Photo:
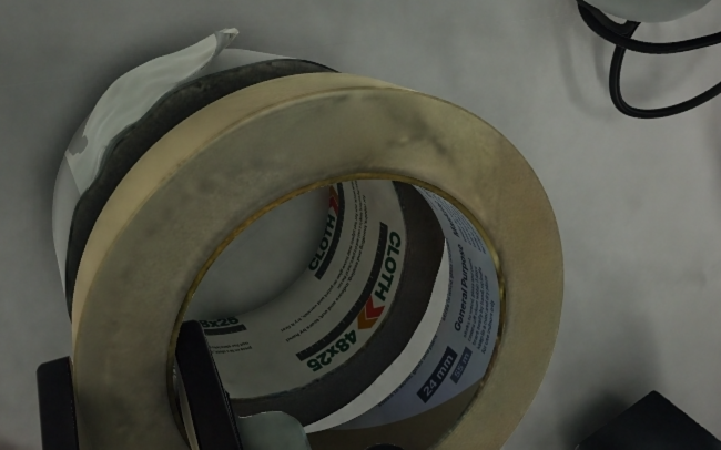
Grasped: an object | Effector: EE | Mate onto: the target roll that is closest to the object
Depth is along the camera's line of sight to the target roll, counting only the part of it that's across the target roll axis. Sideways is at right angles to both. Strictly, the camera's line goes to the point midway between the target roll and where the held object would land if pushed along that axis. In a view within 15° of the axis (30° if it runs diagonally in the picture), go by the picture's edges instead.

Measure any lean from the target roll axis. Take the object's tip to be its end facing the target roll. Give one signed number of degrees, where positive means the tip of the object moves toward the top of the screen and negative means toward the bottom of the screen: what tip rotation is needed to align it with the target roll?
-3.7

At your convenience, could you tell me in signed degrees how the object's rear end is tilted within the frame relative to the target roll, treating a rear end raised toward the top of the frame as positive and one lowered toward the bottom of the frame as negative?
-3.7°

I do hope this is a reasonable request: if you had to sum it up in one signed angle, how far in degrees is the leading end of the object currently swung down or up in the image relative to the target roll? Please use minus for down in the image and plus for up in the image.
+3.7°

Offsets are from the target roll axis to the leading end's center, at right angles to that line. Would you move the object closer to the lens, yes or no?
Yes

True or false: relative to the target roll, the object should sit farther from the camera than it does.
False

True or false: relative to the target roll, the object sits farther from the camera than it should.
True
